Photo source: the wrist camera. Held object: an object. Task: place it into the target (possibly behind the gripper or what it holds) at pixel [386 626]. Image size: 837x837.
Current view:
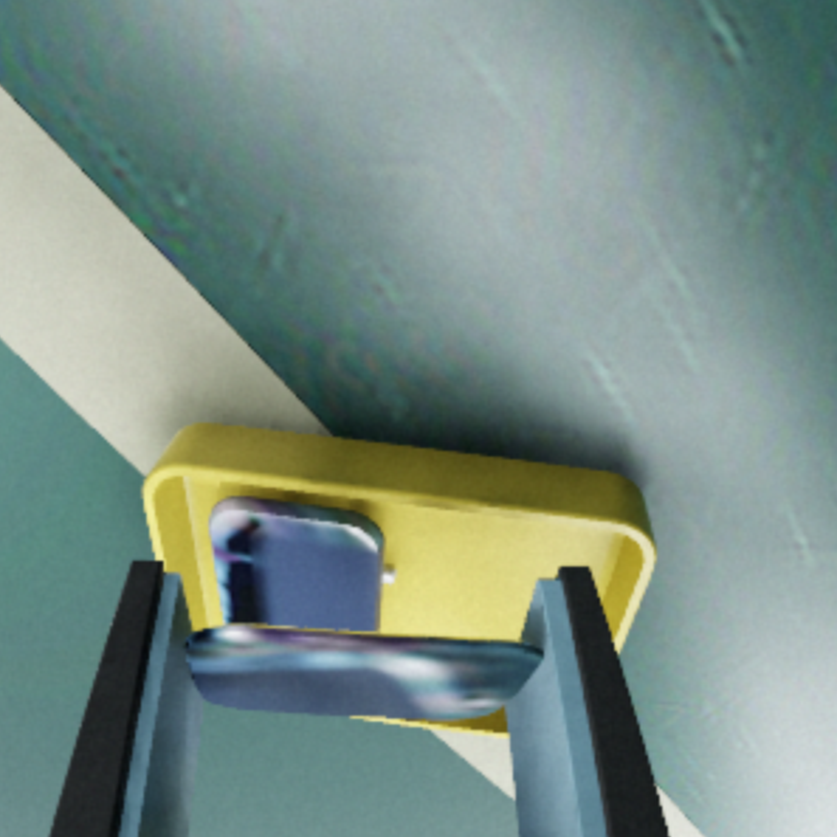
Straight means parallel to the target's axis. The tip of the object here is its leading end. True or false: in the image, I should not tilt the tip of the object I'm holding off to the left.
True
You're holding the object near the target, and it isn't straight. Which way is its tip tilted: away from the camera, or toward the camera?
toward
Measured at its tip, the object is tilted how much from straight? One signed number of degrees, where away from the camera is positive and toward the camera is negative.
-19°
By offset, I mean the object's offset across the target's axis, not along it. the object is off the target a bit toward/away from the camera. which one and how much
toward, 32.5 mm
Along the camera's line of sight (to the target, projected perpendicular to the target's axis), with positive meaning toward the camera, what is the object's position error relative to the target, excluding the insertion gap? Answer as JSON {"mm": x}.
{"mm": 32.5}
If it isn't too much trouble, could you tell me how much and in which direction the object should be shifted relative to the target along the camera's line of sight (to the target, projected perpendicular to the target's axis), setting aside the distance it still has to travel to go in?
32.5 mm away from the camera
